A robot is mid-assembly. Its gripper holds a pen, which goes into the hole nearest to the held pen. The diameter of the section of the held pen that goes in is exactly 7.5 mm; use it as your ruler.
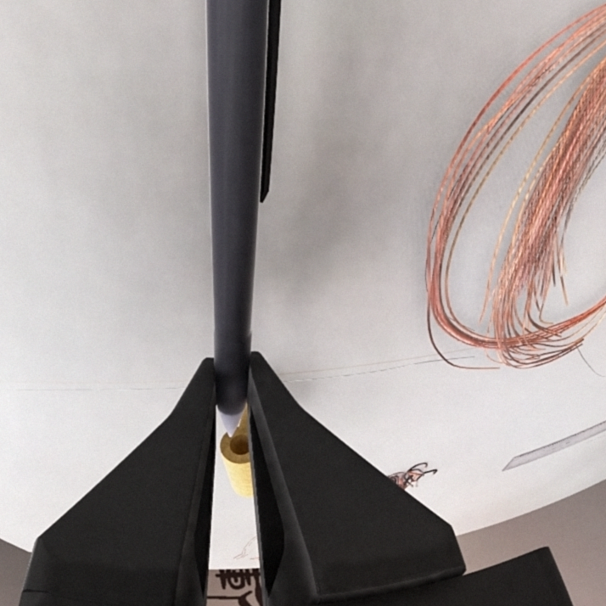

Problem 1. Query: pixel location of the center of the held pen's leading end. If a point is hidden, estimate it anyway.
(230, 436)
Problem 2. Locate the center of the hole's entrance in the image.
(241, 444)
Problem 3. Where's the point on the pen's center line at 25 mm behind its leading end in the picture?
(231, 402)
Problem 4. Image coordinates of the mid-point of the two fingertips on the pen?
(231, 371)
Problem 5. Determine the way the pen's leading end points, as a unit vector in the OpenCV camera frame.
[-0.01, 0.75, 0.67]
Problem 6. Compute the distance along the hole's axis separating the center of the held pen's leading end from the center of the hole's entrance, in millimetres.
8.9
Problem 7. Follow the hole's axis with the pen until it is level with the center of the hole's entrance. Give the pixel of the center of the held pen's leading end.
(233, 446)
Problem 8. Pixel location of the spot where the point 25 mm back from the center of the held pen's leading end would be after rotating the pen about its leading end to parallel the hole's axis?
(221, 400)
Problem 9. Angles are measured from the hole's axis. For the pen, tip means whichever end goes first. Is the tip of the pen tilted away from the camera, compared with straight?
Yes
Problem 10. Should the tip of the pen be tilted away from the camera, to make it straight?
No
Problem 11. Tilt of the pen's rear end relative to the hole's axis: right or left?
Right
